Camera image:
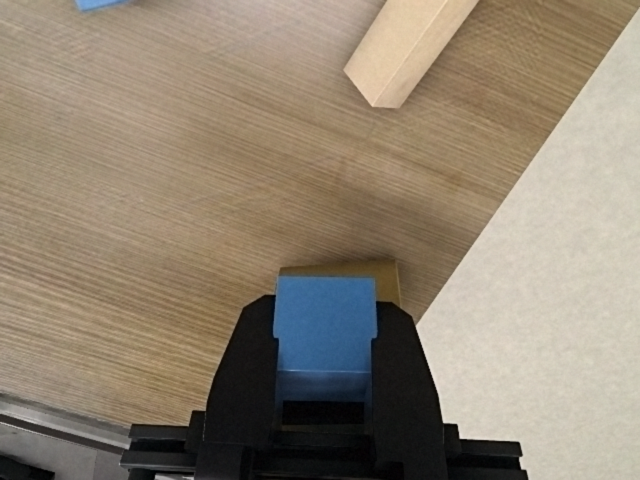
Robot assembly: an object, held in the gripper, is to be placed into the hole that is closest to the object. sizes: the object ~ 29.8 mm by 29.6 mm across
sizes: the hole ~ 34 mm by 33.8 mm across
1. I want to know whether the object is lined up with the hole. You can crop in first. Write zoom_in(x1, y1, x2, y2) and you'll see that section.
zoom_in(180, 220, 420, 460)
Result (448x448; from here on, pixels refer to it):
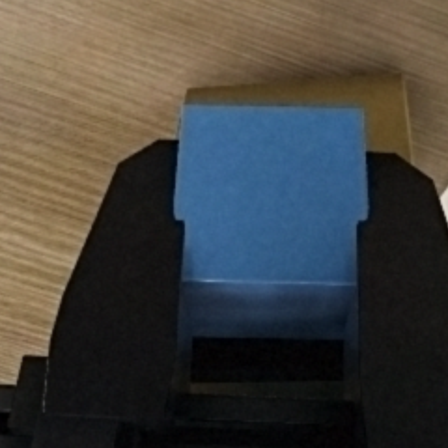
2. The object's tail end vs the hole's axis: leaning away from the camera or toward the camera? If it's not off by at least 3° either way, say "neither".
Toward
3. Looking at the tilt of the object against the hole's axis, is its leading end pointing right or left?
Left
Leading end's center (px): (269, 256)
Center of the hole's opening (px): (257, 291)
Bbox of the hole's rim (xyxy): [155, 223, 347, 370]
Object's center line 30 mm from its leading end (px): (271, 188)
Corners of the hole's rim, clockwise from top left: (185, 230), (346, 223), (347, 366), (155, 370)
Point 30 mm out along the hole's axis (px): (232, 174)
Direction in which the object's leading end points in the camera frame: [0.00, 0.57, 0.82]
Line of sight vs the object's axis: 20°
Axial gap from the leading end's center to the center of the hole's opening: 9.7 mm
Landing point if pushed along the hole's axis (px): (276, 291)
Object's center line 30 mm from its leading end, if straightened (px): (244, 129)
